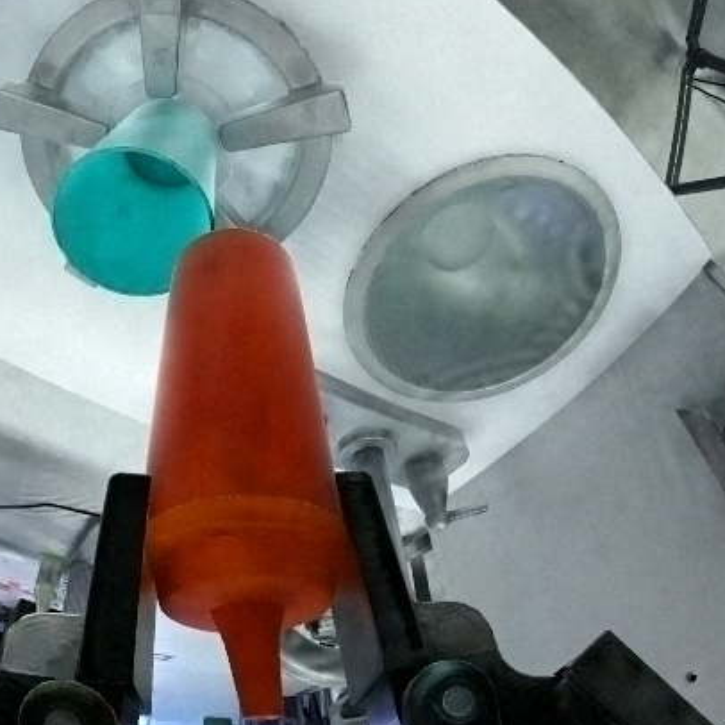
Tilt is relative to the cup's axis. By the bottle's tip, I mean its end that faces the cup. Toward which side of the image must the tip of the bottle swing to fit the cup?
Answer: Right
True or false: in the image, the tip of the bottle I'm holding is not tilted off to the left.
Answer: False
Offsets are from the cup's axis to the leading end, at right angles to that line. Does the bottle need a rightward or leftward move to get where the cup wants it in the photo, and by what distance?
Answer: Leftward, 32.1 mm
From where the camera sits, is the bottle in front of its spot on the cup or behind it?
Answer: behind
